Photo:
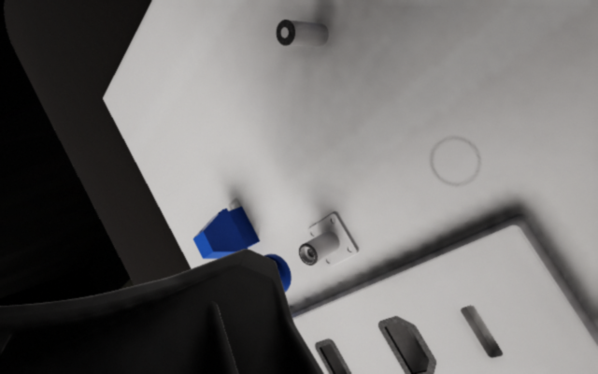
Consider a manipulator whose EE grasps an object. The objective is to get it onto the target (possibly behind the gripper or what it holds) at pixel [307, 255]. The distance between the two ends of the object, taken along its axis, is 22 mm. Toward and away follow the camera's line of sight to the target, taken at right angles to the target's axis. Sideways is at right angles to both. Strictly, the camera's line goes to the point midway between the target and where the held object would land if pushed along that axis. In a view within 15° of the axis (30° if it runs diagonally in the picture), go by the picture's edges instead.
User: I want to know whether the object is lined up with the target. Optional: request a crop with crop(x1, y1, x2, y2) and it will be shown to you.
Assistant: crop(230, 210, 330, 310)
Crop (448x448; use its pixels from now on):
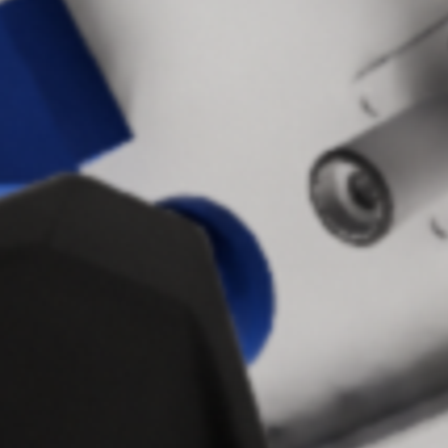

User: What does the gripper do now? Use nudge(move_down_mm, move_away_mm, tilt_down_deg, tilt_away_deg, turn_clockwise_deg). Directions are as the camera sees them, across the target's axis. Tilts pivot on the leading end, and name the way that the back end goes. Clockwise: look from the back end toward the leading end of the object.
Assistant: nudge(0.1, -5.3, 4, 13, 0)
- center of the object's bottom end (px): (198, 287)
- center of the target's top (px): (347, 200)
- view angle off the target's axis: 45°
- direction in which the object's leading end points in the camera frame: [0.50, -0.06, 0.86]
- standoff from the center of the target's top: 13.5 mm
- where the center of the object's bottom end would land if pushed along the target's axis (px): (306, 222)
